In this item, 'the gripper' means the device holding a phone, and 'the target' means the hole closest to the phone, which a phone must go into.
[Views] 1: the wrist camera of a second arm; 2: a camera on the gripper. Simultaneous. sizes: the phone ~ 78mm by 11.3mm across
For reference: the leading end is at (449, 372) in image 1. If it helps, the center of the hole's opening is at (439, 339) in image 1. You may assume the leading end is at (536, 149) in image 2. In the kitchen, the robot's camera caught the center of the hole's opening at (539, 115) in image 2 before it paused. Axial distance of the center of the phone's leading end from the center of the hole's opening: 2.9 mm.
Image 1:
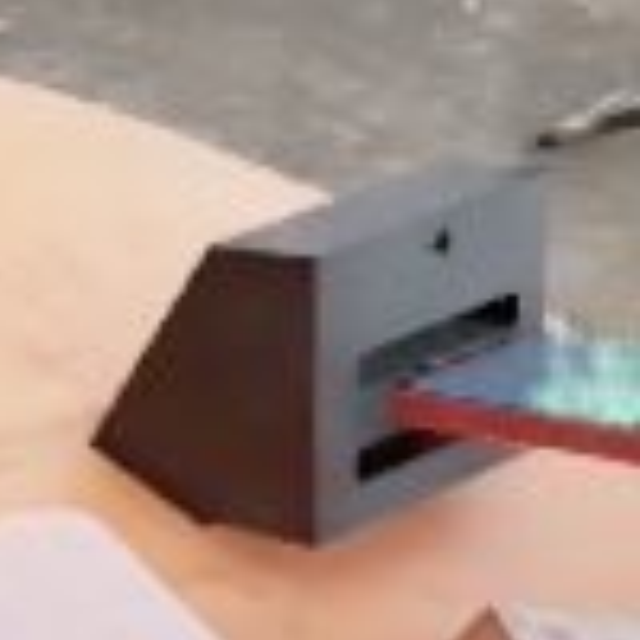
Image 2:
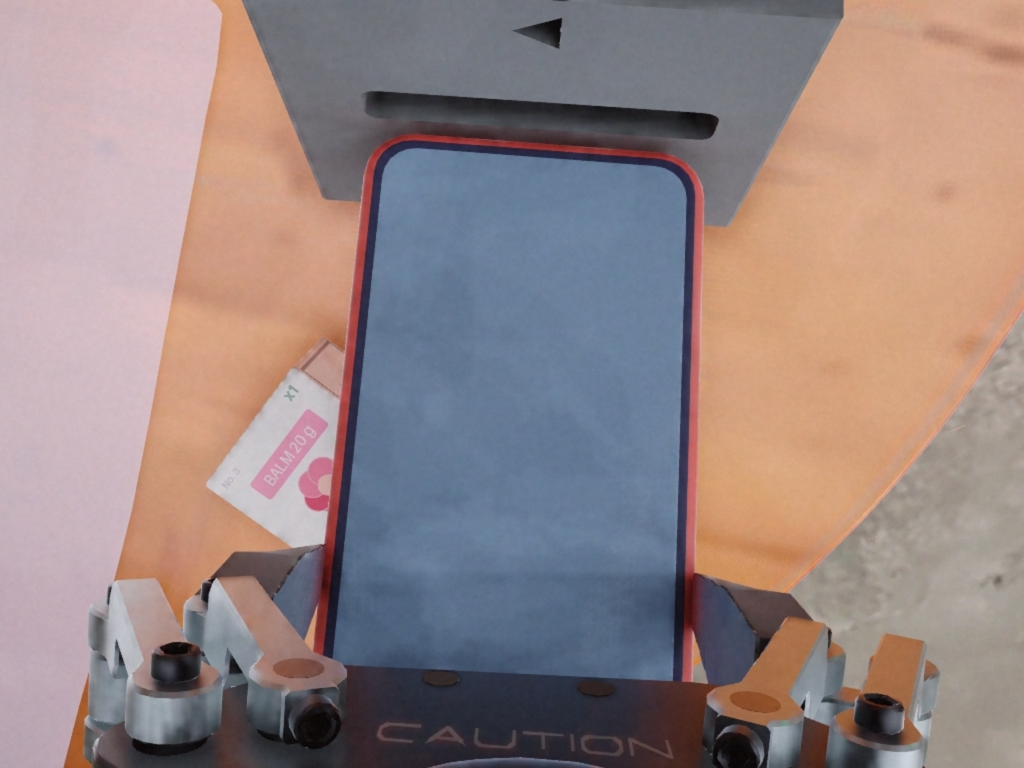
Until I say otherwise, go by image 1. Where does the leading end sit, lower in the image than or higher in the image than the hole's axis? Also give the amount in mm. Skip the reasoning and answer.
Lower, 10.3 mm

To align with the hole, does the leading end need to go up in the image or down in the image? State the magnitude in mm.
Up, 10.3 mm

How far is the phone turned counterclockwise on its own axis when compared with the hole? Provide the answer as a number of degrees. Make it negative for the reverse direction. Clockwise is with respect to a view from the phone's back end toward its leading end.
-1.5

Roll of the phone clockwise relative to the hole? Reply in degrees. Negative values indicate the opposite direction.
1.5

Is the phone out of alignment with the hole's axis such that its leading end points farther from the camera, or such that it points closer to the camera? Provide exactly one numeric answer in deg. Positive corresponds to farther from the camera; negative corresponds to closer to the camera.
0.0

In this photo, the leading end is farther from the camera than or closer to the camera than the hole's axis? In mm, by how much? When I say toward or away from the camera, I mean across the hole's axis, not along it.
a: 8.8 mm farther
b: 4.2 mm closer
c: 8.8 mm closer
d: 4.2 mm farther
d

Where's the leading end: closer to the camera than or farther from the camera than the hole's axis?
Farther

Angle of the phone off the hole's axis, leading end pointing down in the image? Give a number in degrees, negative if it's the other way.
0.6
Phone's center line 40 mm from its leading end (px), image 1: (607, 396)
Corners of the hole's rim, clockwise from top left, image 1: (357, 355), (519, 289), (517, 324), (357, 391)
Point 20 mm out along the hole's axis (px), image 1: (515, 350)
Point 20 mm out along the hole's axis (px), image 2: (533, 198)
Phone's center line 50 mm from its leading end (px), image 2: (523, 356)
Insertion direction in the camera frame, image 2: [0.07, -0.97, 0.23]
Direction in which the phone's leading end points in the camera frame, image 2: [0.07, -0.97, 0.24]
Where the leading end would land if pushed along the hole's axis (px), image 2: (537, 138)
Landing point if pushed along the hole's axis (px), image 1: (438, 370)

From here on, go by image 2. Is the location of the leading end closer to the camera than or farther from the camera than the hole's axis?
Farther

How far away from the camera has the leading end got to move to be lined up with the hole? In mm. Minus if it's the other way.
-11.1
